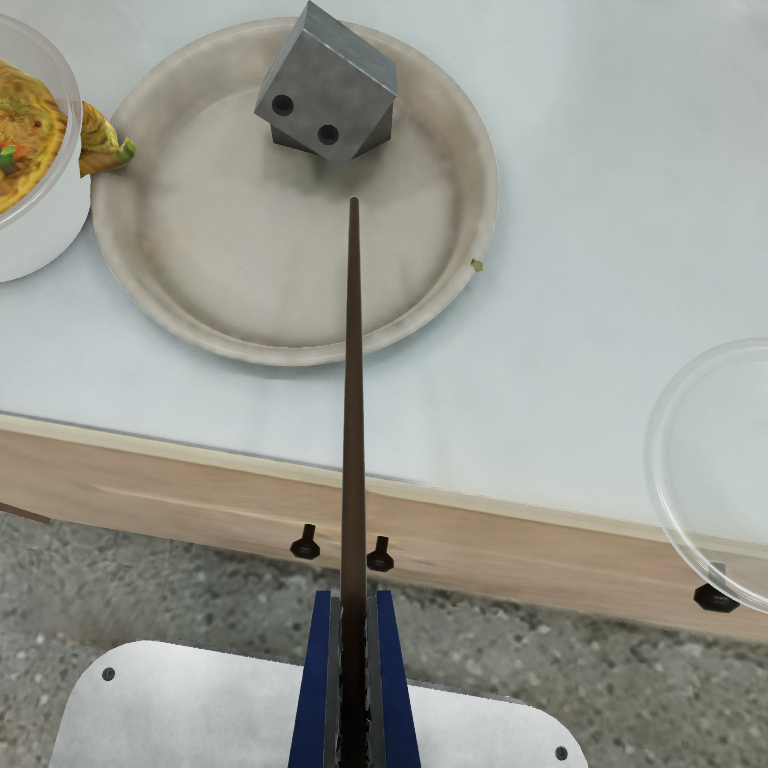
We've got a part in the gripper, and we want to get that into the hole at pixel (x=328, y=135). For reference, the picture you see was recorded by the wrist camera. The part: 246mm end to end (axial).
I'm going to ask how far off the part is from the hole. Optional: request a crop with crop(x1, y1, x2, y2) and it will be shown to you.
crop(280, 110, 440, 270)
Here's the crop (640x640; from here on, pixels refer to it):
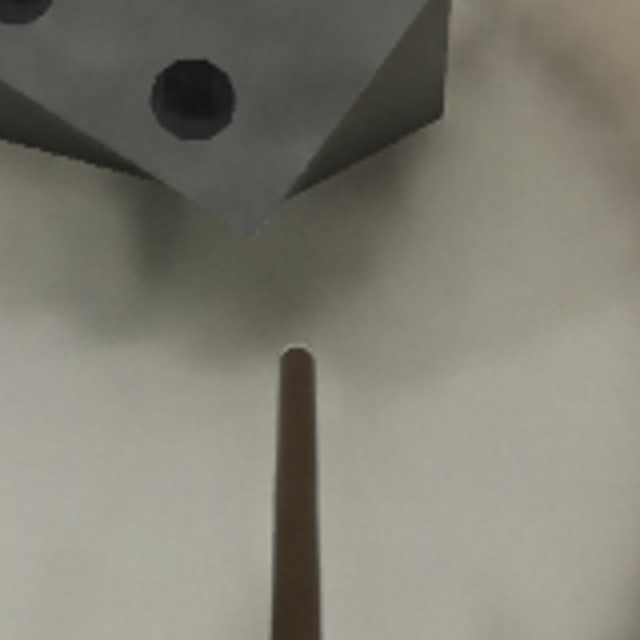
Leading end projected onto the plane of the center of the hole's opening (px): (302, 190)
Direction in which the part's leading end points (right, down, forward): [-0.02, -0.79, 0.61]
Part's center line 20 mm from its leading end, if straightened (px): (293, 460)
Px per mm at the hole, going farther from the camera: 8.6
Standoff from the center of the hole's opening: 35 mm

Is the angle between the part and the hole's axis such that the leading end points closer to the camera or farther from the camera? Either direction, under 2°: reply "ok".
Closer

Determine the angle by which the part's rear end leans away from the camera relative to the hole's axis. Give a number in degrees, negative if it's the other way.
+7
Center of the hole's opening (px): (193, 100)

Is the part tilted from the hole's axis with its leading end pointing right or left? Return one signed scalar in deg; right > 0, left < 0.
-1
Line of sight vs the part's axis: 37°

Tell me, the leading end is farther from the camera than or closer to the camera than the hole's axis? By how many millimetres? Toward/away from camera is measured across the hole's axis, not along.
10 mm farther

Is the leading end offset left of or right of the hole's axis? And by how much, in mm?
13 mm right

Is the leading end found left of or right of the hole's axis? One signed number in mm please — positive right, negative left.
+13
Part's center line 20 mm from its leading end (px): (296, 479)
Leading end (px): (297, 354)
